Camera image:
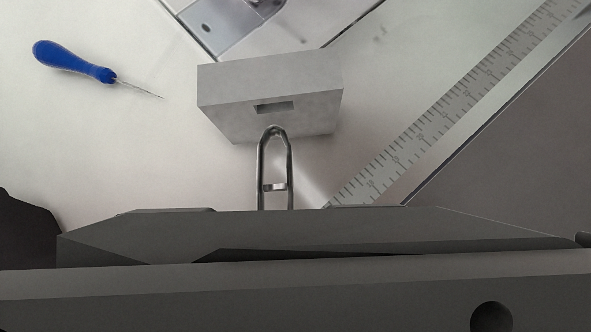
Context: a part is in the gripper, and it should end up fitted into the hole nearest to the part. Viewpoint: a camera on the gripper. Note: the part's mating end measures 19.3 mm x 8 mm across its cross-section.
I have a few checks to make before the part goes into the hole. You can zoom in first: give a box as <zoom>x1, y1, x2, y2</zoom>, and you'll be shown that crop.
<zoom>200, 40, 390, 230</zoom>
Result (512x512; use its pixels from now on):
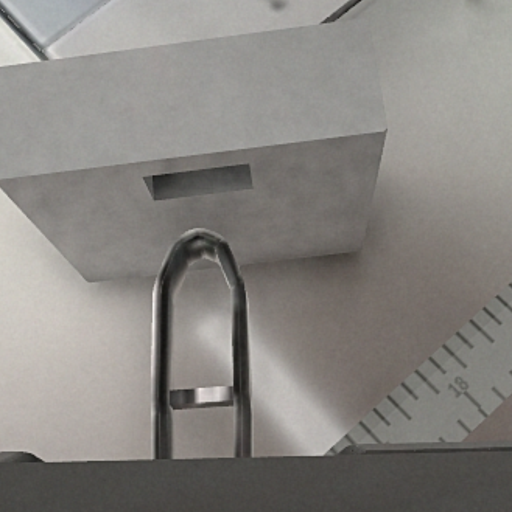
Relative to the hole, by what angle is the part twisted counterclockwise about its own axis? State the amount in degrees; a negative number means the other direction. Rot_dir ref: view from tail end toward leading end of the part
1
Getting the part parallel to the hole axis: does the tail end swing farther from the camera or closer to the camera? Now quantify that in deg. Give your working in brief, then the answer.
Leading end at [201, 237]
30 mm back along its center line: [199, 363]
If it were straight, that would be at [212, 367]
The difference has a component of 3.7 px closer to the camera
At about 1.15 px/mm, that's 3.7 / 1.15 = 3.2 mm
Its tail end leans asin(3.2 / 30) = 6° that way, so its leading end points farther from the camera
Final answer: 6° farther
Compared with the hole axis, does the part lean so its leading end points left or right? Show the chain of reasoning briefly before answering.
Leading end at [201, 237]
30 mm back along its center line: [199, 363]
If it were straight, that would be at [212, 367]
The difference has a component of 11.8 px left
At about 4.84 px/mm, that's 11.8 / 4.84 = 2.4 mm
Its tail end leans asin(2.4 / 30) = 5° that way, so its leading end points right
Final answer: right
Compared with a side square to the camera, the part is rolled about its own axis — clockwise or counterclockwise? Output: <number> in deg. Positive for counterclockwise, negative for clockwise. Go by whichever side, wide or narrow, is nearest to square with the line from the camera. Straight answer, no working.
10
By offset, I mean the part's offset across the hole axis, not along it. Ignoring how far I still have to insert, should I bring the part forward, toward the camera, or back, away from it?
I should bring it forward.
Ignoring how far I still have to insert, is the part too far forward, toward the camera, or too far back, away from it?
It's too far back.
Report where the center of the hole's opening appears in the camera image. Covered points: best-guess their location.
[199, 182]
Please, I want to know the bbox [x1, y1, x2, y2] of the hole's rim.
[142, 163, 253, 200]
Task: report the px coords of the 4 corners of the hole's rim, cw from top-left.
[142, 176], [249, 163], [253, 188], [153, 200]
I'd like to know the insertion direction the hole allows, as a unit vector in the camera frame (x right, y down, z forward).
[-0.10, -0.96, 0.27]
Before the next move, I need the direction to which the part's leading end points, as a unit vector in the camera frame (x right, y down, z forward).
[-0.02, -0.93, 0.38]
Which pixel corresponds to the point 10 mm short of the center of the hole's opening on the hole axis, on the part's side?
[203, 226]
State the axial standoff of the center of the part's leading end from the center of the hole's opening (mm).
6.7
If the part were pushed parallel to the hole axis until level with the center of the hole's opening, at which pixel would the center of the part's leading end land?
[199, 210]
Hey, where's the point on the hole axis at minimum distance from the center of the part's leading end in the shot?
[201, 211]
